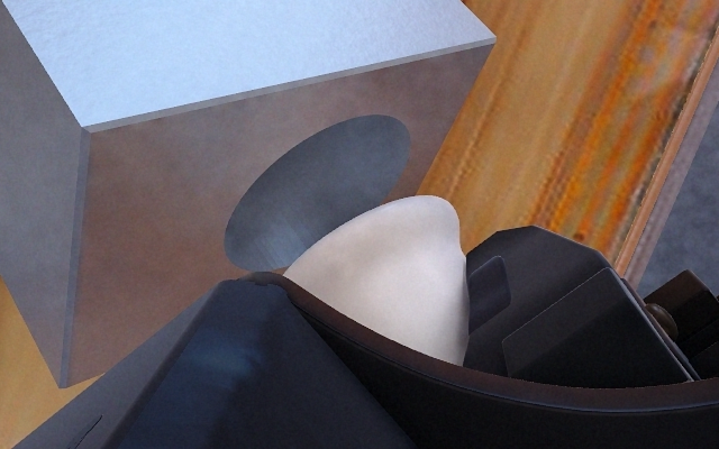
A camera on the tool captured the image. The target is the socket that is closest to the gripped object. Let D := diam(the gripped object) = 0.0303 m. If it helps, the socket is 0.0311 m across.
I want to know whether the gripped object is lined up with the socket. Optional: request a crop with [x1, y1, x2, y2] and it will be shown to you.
[130, 30, 460, 360]
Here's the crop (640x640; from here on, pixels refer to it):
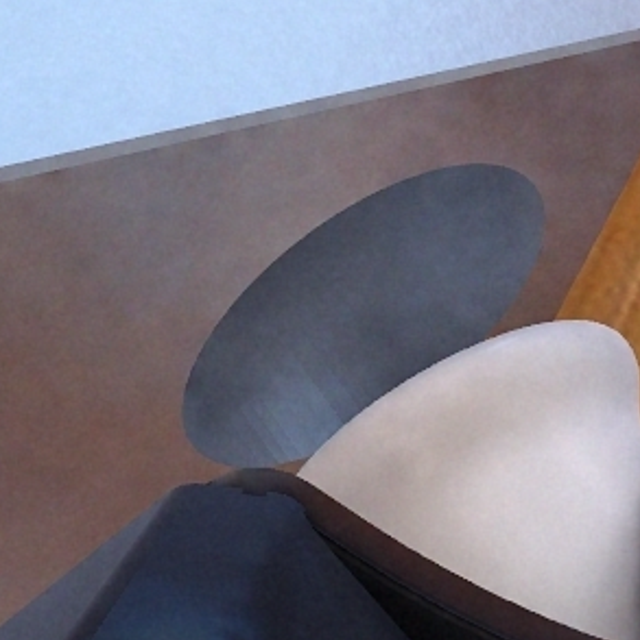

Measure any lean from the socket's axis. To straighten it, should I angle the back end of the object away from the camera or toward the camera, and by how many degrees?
Toward the camera, 2 degrees

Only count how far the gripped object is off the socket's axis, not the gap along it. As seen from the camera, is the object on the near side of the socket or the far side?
far

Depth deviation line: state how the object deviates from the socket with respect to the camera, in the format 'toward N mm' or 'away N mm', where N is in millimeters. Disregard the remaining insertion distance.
away 6.8 mm
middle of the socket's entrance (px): (371, 324)
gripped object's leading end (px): (447, 440)
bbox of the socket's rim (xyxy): [182, 163, 543, 467]
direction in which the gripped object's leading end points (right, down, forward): [-0.49, -0.79, 0.38]
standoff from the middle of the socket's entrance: 8.1 mm
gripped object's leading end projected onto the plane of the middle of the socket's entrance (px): (387, 362)
